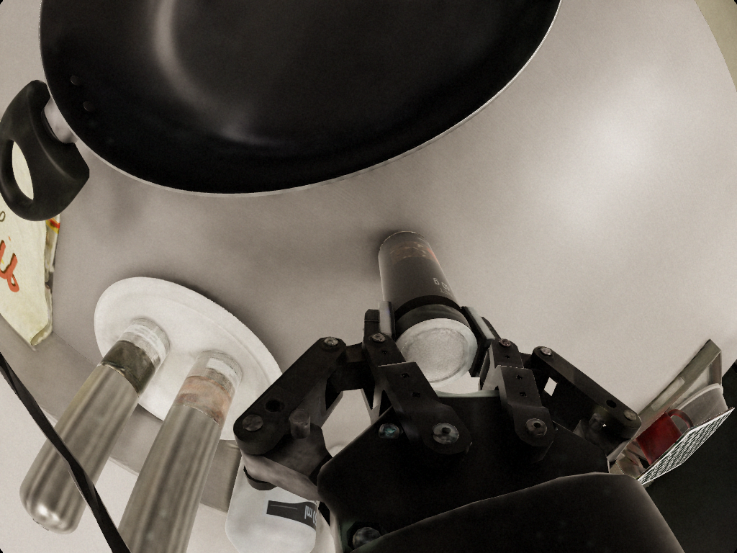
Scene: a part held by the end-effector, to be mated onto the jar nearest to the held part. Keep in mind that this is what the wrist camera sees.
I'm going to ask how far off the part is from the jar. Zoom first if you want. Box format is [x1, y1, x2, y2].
[360, 270, 490, 400]
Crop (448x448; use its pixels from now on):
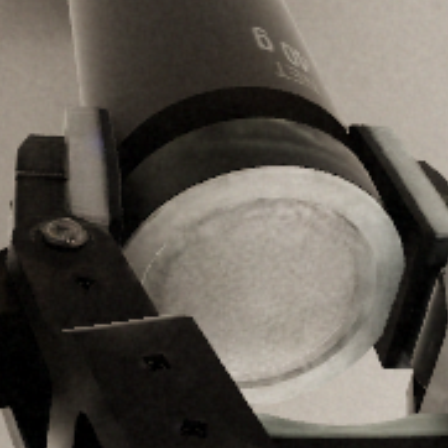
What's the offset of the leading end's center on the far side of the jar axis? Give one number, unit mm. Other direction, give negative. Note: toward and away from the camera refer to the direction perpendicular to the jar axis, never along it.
-0.1
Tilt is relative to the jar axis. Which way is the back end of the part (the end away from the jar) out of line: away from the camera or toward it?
Toward it
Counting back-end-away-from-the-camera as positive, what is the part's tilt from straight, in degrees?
-4 degrees
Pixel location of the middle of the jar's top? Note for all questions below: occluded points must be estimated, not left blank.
(230, 202)
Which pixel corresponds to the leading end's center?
(241, 242)
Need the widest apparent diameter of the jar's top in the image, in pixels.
270
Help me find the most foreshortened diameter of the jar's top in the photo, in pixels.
208
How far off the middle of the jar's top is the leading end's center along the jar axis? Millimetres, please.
9.4 mm
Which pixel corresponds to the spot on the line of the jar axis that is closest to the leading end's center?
(242, 243)
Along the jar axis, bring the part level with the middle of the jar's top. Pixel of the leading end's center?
(229, 202)
